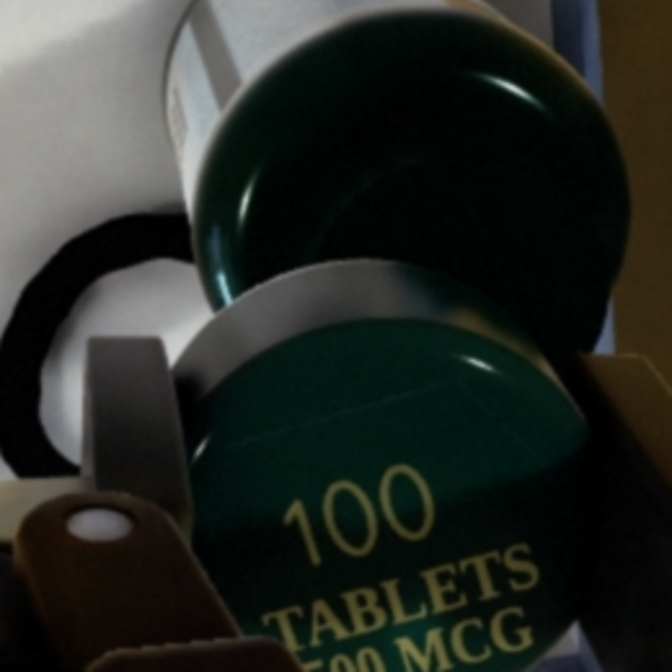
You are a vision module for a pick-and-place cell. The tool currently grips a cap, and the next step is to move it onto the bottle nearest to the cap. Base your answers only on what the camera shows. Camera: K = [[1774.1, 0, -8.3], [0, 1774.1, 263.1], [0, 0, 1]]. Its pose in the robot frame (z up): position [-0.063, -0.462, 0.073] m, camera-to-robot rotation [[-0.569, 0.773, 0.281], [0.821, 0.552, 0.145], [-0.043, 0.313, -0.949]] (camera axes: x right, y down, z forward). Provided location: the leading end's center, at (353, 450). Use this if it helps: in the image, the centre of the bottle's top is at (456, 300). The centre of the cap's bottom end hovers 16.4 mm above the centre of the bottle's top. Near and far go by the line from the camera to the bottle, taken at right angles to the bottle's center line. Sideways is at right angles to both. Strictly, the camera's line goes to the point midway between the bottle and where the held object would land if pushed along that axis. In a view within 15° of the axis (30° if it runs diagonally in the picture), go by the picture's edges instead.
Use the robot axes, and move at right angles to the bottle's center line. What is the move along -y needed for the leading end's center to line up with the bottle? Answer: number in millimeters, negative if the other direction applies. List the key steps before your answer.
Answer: Move right ≈ 15.4 mm, along [-0.89, 0.47, 0.00]
Move farther from the camera ≈ -2.8 mm, along [0.47, 0.89, 0.00]
y: 15.4 × 0.47 + -2.8 × 0.89 = 4.7 mm
Answer: -4.7
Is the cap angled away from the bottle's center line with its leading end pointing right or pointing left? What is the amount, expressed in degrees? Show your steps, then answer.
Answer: Leading end at (353, 450)
10 mm back along its center line: (368, 498)
If it were straight, that would be at (369, 495)
The difference has a component of 2.4 px left
At about 11.08 px/mm, that's 2.4 / 11.08 = 0.2 mm
Its rear end leans asin(0.2 / 10) = 1° that way, so its leading end points right
Answer: 1° right
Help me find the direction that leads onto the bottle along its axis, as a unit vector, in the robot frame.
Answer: [0.00, 0.00, -1.00]
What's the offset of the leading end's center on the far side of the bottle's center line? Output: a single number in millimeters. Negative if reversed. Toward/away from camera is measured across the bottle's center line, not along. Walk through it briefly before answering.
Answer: Leading end at (353, 450), bottle at (456, 300)
Gap along the axis ≈ 16.4 mm
Pushed straight on, it lands at (329, 385)
Its miss has a component of 25.0 px farther from the camera
Scale that way ≈ 8.92 px/mm
Offset = 25.0 / 8.92 = 2.8 mm
Answer: +2.8
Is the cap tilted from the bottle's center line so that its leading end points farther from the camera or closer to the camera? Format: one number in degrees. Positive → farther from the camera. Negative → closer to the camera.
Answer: -1
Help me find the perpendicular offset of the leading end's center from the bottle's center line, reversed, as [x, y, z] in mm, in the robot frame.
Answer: [-15.0, 4.7, 0.0]
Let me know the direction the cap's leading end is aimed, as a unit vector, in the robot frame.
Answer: [-0.03, -0.01, -1.00]
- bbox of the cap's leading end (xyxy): [147, 257, 562, 628]
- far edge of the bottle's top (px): (514, 425)
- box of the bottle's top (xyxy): [305, 155, 610, 438]
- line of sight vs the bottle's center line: 23°
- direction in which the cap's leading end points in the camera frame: [0.05, -0.34, 0.94]
